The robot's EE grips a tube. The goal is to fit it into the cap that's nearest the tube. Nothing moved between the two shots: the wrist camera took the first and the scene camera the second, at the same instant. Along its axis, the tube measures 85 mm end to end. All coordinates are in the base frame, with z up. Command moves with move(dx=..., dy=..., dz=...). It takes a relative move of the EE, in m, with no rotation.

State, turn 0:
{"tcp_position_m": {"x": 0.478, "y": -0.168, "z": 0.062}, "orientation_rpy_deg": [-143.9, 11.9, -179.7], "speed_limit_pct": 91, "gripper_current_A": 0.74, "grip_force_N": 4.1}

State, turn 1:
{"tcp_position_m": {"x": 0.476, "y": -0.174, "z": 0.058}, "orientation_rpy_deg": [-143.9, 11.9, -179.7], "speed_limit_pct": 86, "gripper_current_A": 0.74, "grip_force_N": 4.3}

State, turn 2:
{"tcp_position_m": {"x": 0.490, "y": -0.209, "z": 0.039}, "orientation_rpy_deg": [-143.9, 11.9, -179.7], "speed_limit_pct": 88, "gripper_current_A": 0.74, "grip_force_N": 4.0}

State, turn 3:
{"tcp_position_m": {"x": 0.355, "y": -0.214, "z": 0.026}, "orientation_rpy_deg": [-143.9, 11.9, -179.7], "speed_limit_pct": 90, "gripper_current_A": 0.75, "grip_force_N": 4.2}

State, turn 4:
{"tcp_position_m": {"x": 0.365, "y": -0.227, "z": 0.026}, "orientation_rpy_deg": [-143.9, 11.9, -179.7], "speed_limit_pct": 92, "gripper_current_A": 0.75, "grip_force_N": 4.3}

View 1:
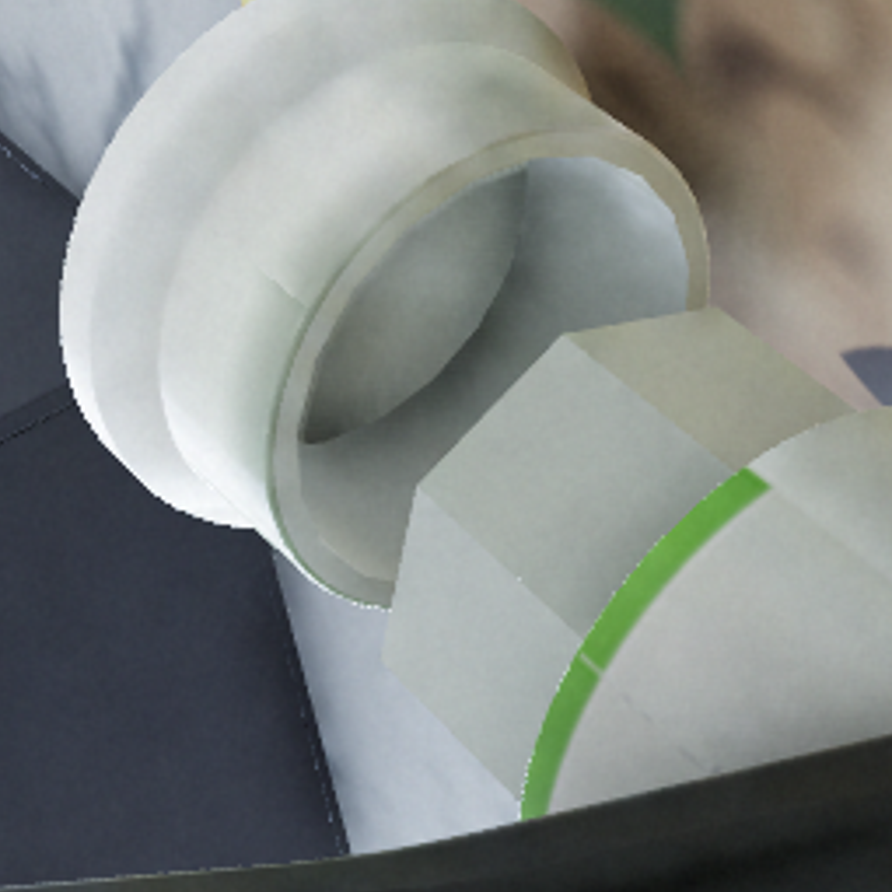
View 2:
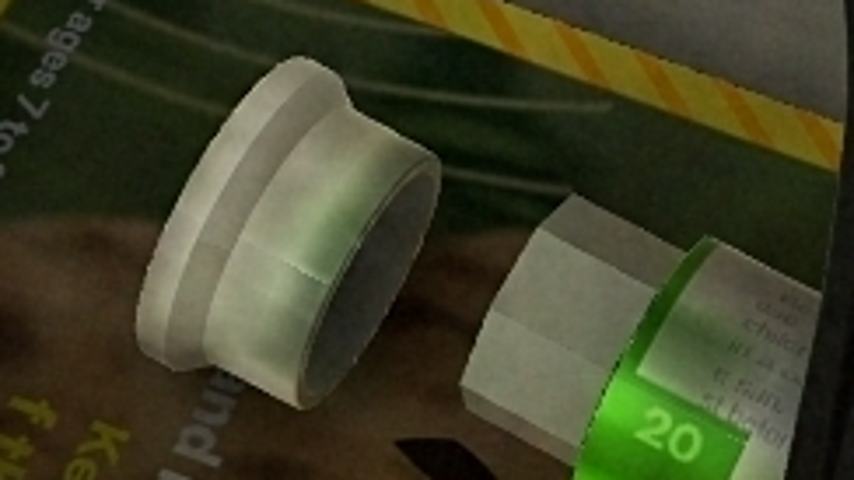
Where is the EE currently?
{"x": 0.365, "y": -0.227, "z": 0.026}
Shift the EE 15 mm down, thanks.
move(dx=0.000, dy=0.000, dz=-0.015)
